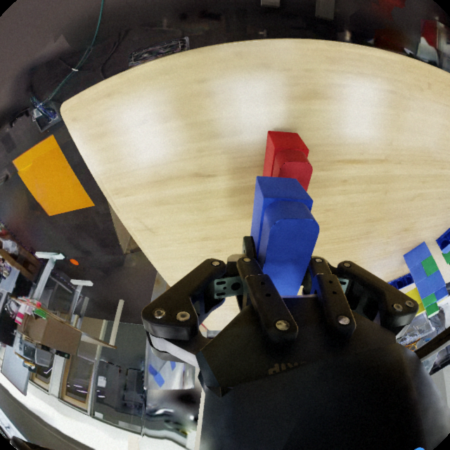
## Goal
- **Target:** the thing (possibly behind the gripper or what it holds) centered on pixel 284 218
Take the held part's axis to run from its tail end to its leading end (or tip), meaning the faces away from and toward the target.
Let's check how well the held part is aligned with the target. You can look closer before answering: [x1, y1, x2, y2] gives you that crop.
[170, 120, 390, 340]
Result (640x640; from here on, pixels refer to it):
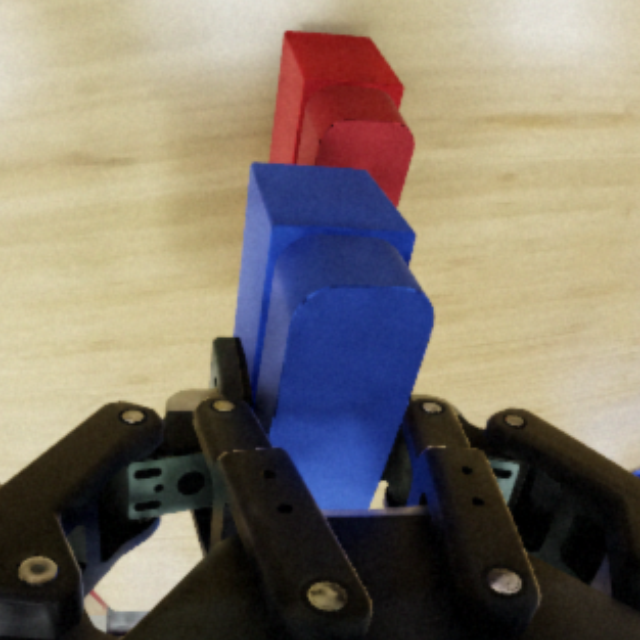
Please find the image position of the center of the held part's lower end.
[280, 363]
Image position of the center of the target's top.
[333, 285]
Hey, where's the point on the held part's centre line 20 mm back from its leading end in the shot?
[290, 407]
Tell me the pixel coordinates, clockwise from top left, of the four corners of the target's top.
[321, 116], [422, 124], [335, 393], [266, 394]
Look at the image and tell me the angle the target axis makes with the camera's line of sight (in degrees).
47
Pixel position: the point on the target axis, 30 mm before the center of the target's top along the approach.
[350, 357]
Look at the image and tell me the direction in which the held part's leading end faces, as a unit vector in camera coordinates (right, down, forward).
[0.02, -0.53, 0.85]
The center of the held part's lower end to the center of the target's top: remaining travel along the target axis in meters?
0.0259 m
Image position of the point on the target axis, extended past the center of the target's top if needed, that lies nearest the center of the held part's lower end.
[348, 346]
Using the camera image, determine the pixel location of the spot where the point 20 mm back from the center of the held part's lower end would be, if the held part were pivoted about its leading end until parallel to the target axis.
[287, 418]
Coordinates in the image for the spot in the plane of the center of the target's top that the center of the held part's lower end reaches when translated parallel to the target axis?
[271, 301]
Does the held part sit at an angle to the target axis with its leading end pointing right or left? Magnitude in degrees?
4 degrees left
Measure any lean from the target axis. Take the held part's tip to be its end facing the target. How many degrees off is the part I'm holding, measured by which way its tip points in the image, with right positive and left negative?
-4°
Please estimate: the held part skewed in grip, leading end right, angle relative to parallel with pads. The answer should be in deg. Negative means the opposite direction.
-2
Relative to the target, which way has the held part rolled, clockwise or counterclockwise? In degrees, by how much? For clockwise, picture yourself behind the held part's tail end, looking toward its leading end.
1 degree clockwise
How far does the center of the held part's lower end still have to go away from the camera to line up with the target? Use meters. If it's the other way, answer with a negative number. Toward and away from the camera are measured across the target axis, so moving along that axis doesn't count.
-0.0019
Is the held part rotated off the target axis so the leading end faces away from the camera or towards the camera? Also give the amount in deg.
14 degrees away
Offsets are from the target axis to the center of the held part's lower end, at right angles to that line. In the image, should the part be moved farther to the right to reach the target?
Yes
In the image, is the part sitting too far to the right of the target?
No
